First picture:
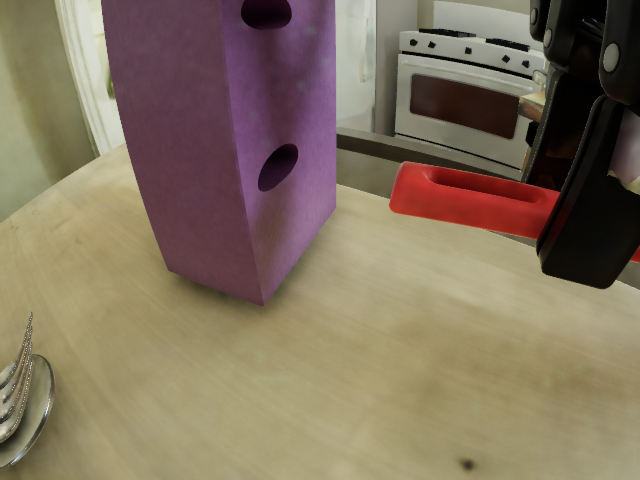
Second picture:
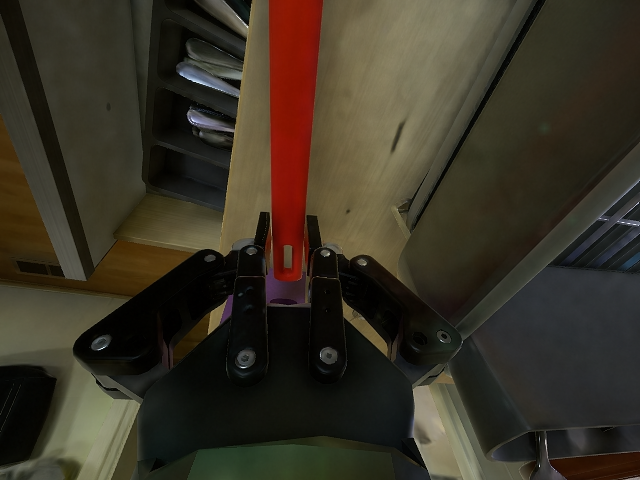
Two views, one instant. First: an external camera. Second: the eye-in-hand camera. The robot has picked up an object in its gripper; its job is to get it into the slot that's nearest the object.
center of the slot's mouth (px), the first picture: [279, 165]
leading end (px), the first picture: [393, 183]
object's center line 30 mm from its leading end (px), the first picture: [510, 205]
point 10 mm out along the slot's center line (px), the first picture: [312, 169]
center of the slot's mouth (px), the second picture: [283, 303]
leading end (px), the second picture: [287, 278]
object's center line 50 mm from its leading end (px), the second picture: [289, 226]
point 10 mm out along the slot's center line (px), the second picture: [284, 296]
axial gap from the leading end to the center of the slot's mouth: 32 mm
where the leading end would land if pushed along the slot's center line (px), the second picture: [284, 304]
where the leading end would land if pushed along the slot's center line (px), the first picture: [278, 164]
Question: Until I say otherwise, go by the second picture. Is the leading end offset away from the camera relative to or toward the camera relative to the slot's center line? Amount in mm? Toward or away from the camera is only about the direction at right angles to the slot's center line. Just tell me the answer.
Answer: 0 mm
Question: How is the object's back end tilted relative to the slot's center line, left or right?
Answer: left
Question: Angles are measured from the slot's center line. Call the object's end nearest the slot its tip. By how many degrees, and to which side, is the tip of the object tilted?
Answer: 3.3° to the right
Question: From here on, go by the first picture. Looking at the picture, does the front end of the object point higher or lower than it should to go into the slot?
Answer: lower
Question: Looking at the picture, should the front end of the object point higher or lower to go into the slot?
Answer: higher
